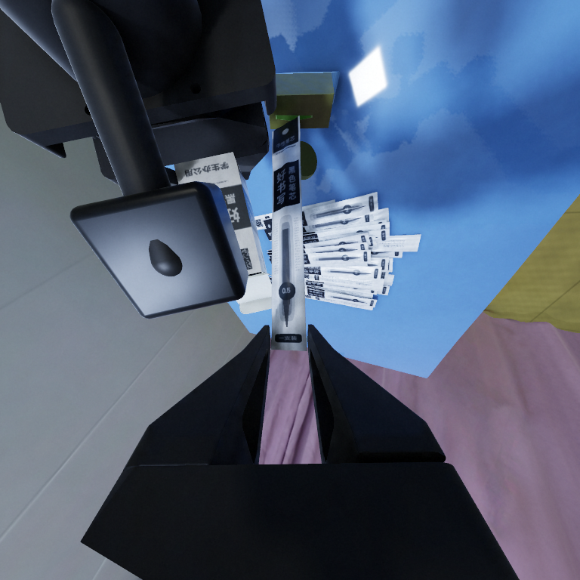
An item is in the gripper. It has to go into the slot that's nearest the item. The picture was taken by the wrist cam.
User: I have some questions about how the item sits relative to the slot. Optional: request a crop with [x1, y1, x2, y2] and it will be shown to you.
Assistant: [200, 90, 350, 240]
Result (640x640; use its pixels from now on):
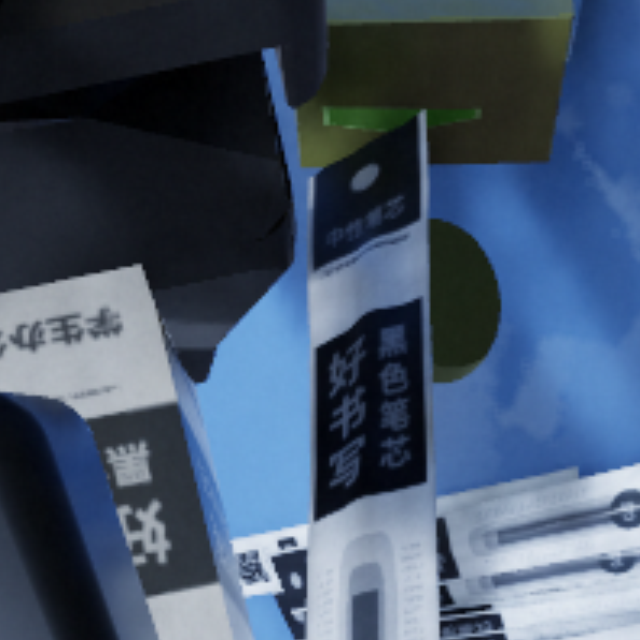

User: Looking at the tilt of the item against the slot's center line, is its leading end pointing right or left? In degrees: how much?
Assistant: 1° right

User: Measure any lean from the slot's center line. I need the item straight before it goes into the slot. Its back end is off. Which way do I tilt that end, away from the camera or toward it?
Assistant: Toward the camera.
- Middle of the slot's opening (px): (402, 120)
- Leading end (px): (365, 145)
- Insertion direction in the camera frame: [-0.02, -0.95, 0.31]
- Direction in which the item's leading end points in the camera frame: [-0.01, -0.98, 0.21]
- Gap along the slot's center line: 6.9 mm
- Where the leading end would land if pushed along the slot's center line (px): (364, 121)
